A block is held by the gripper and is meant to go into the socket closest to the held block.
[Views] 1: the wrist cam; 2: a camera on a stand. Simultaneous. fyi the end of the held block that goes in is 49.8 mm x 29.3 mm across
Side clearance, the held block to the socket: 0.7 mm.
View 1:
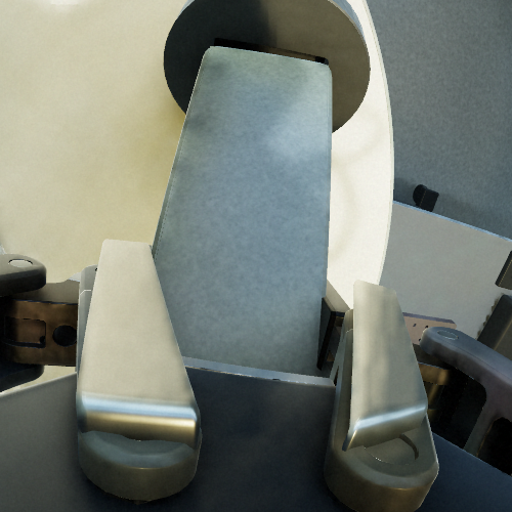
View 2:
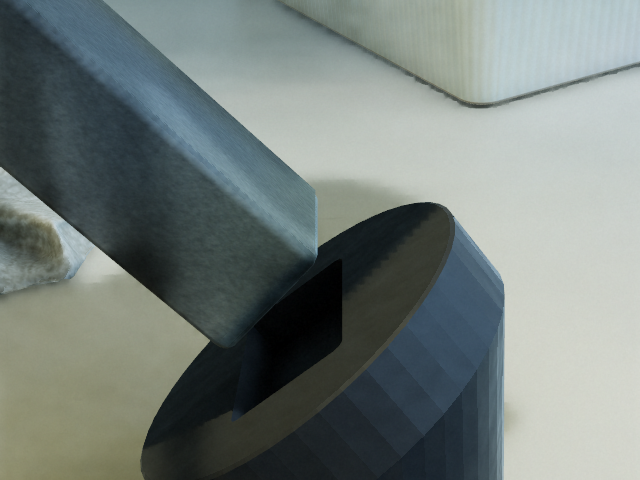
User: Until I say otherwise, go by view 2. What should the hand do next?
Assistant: Swing the block's rear end 8° right and 3° toward the camera, pivoting on its leading end. Move the block 7.5 mm left and 2.2 mm away from the camera. Then guide it straight in.

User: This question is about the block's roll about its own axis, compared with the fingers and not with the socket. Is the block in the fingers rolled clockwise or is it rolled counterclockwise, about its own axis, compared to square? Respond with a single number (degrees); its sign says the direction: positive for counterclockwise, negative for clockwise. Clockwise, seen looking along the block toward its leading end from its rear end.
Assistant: +3

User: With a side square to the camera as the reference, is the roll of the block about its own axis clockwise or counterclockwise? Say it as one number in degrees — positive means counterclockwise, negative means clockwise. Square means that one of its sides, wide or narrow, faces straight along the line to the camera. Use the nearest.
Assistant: -17

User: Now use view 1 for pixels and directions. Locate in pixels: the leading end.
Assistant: [266, 78]

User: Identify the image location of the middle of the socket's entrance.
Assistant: [265, 75]

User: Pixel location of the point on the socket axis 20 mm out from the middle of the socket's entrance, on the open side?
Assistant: [262, 101]

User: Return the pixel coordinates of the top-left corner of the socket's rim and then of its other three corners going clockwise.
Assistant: [212, 37], [330, 59], [312, 111], [206, 92]

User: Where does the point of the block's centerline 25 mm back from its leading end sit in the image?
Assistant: [259, 121]

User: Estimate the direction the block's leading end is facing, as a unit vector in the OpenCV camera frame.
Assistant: [0.12, -0.90, 0.42]

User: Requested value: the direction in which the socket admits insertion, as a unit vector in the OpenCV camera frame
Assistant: [0.10, -0.83, 0.55]

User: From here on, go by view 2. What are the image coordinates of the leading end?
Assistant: [279, 271]

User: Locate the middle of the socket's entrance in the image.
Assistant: [290, 333]

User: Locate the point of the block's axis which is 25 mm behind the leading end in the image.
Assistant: [196, 200]

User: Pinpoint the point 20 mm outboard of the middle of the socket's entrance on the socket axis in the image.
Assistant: [235, 271]

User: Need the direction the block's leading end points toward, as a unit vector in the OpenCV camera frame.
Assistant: [0.73, 0.64, 0.22]

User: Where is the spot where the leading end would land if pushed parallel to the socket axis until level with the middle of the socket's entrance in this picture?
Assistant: [316, 314]

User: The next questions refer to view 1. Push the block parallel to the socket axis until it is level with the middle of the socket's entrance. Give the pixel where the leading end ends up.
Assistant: [268, 61]

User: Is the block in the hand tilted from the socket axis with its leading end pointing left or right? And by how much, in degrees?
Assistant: 1° right
